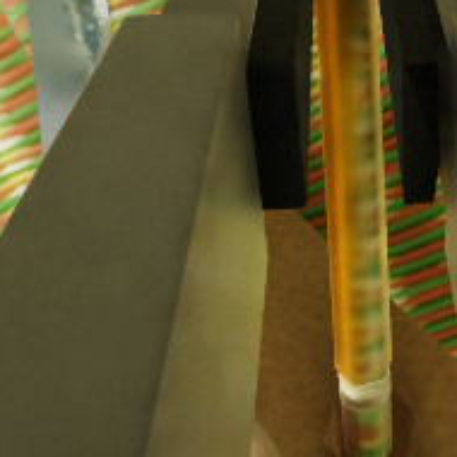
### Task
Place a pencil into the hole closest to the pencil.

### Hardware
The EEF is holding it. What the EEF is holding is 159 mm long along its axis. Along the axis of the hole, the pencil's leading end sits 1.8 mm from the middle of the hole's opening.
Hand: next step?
Swing the pencil's rear end 3° to the near side, pivoting on its leading end. Move the pencil 4 mm to the far side. Then push it straight in.

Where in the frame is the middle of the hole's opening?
(370, 426)

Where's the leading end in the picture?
(368, 447)

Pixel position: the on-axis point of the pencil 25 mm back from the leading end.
(360, 290)
